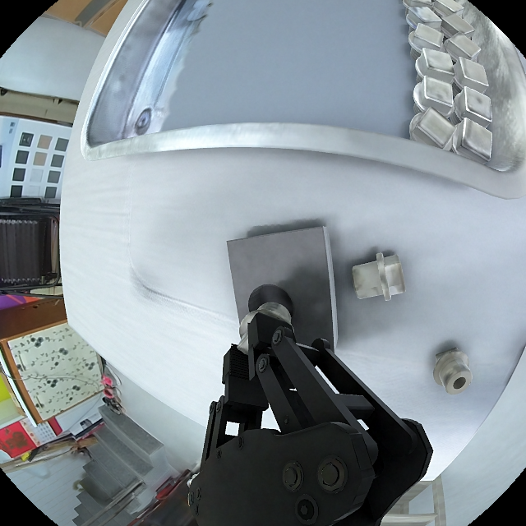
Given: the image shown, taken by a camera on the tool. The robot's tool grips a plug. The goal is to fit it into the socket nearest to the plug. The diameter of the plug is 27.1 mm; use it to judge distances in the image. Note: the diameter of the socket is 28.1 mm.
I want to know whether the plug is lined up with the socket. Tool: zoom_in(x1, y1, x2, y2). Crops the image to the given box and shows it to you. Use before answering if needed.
zoom_in(200, 250, 320, 370)
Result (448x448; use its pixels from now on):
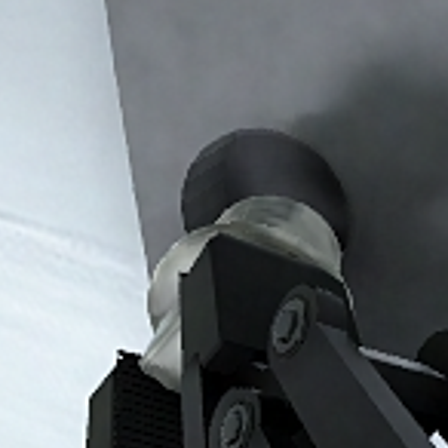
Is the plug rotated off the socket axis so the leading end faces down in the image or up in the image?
Up
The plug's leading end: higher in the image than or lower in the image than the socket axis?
Lower
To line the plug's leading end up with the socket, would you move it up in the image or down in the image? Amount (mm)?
2.5 mm up
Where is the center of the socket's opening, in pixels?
x=262, y=215
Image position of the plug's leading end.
x=276, y=251
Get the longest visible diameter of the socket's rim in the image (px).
180
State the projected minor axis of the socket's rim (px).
159
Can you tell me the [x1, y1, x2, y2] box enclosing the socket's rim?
[180, 127, 350, 298]
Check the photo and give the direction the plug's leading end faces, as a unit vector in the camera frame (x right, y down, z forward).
[0.24, -0.30, 0.92]
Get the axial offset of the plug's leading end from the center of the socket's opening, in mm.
7.5
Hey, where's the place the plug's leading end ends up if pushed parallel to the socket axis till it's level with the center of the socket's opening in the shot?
x=292, y=234
